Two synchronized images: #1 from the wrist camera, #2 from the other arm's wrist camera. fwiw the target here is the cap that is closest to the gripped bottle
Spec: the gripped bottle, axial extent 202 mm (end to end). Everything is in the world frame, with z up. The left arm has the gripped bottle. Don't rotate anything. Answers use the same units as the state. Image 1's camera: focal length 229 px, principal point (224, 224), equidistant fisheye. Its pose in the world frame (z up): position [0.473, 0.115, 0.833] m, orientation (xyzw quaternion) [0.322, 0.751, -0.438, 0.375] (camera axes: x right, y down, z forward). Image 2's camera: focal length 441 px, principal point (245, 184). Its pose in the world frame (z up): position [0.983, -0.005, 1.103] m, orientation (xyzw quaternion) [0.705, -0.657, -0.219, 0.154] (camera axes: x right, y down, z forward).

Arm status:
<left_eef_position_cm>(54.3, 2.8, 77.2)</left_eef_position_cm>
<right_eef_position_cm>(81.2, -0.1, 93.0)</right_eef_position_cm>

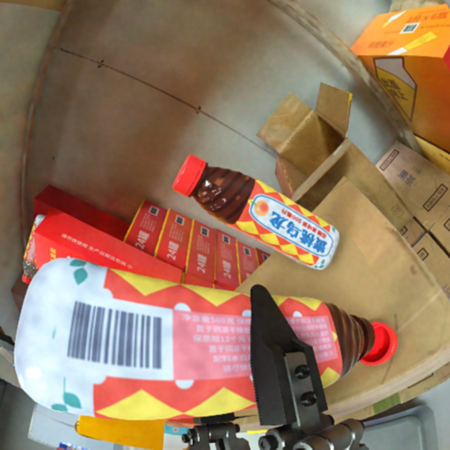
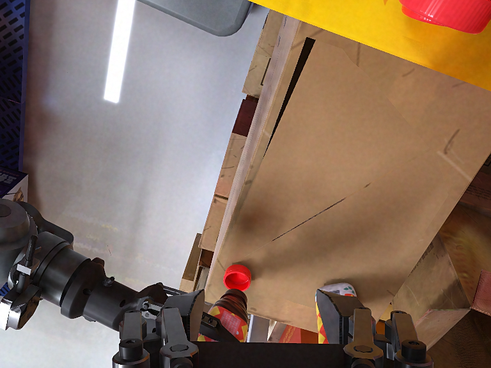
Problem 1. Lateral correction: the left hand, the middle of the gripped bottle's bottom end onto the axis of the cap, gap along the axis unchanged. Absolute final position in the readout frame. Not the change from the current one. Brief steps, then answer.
Now at (54.3, 2.8, 77.2)
Move by (0.2, 0.2, 0.0)
x: 54.3 + 0.2 = 54.5
y: 2.8 + 0.2 = 3.0
z: 77.2 + 0.0 = 77.2
=> (54.5, 3.0, 77.2)
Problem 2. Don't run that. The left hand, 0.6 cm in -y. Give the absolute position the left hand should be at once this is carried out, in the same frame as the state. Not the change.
(54.3, 2.2, 77.2)
